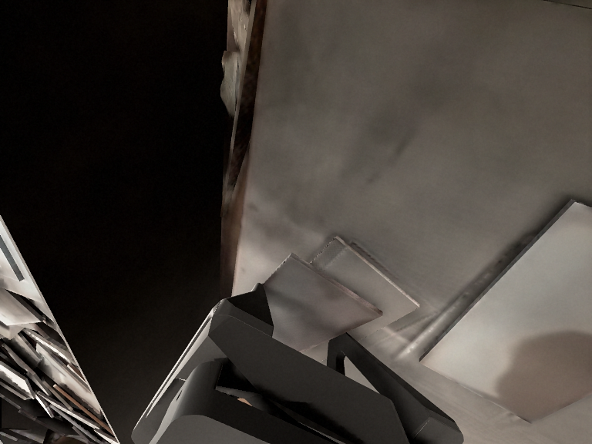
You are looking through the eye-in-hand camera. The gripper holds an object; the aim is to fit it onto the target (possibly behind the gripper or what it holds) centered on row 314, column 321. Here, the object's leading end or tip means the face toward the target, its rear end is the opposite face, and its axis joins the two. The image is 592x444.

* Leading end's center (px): (289, 316)
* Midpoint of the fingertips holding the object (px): (296, 314)
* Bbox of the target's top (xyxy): [255, 236, 420, 367]
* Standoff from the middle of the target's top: 11.8 mm
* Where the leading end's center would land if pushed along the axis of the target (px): (296, 304)
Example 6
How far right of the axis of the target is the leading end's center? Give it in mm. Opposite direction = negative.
-18.3
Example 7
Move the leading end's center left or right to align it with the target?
Right
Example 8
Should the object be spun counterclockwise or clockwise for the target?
Counterclockwise
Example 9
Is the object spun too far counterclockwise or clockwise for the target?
Clockwise
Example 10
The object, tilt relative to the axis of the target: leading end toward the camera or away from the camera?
Toward
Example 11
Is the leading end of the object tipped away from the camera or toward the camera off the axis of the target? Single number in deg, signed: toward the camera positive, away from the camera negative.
8
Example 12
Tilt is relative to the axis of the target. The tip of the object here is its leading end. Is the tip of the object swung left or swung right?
It's swung left.
